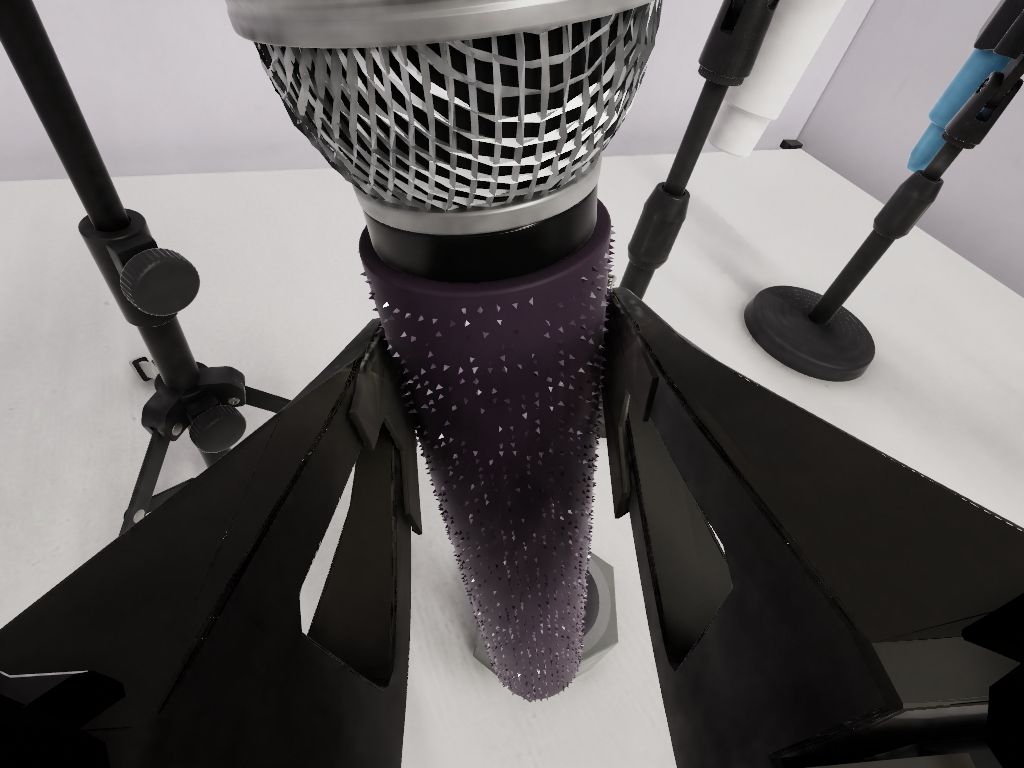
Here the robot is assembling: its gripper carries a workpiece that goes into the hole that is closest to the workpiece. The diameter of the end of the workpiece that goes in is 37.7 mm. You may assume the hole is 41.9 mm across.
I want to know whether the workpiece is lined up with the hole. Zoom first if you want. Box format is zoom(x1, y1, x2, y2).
zoom(350, 268, 850, 768)
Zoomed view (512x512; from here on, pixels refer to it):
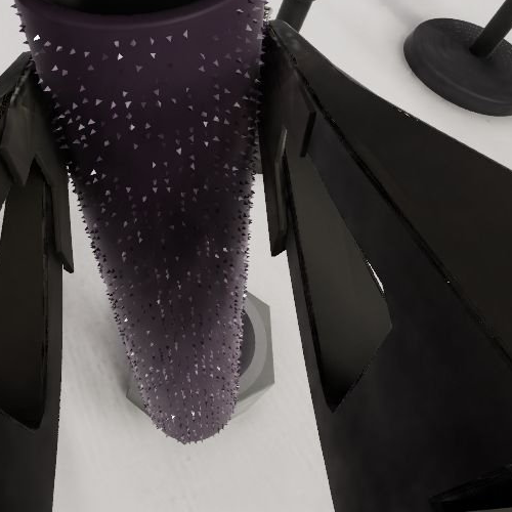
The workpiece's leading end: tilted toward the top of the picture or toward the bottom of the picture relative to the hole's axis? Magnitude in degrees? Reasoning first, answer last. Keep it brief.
Leading end at (190, 392)
50 mm back along its center line: (183, 333)
If it were straight, that would be at (221, 347)
The difference has a component of 12.8 px toward the top of the picture
At about 3.19 px/mm, that's 12.8 / 3.19 = 4.0 mm
Its back end leans asin(4.0 / 50) = 5° that way, so its leading end points toward the bottom of the picture
=> 5 degrees down
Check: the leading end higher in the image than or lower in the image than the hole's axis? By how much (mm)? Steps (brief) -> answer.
Leading end at (190, 392), hole at (208, 334)
Gap along the axis ≈ 8.0 mm
Pushed straight in, it lands at (186, 397)
Its miss has a component of 65.0 px toward the bottom of the picture
Scale that way ≈ 2.54 px/mm
Offset = 65.0 / 2.54 = 25.6 mm
=> 25.6 mm lower
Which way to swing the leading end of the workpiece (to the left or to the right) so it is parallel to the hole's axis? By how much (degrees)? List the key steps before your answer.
Leading end at (190, 392)
50 mm back along its center line: (183, 333)
If it were straight, that would be at (221, 347)
The difference has a component of 36.4 px to the left
At about 3.06 px/mm, that's 36.4 / 3.06 = 11.9 mm
Its back end leans asin(11.9 / 50) = 14° that way, so its leading end points to the right
=> 14 degrees left
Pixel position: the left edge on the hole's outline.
(160, 331)
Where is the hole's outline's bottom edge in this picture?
(210, 386)
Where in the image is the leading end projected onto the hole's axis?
(212, 327)
